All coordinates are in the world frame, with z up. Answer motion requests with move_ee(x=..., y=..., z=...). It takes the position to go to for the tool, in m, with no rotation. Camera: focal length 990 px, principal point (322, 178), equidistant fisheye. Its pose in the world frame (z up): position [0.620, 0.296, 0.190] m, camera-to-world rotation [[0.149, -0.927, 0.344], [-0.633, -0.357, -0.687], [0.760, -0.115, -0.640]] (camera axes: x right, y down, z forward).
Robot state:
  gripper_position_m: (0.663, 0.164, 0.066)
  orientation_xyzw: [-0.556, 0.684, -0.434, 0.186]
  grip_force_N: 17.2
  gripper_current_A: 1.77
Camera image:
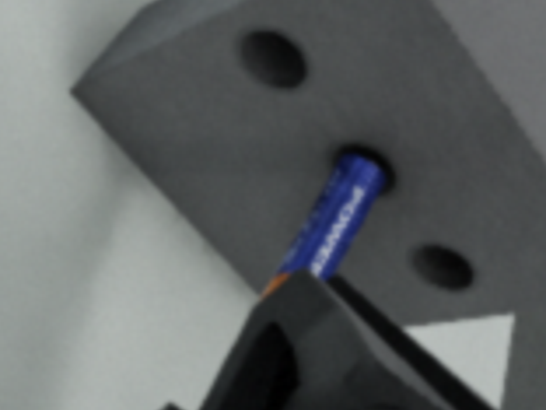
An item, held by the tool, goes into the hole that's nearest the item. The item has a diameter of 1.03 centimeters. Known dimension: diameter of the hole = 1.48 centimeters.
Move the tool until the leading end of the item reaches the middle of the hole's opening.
move_ee(x=0.664, y=0.159, z=0.062)
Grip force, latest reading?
17.2 N
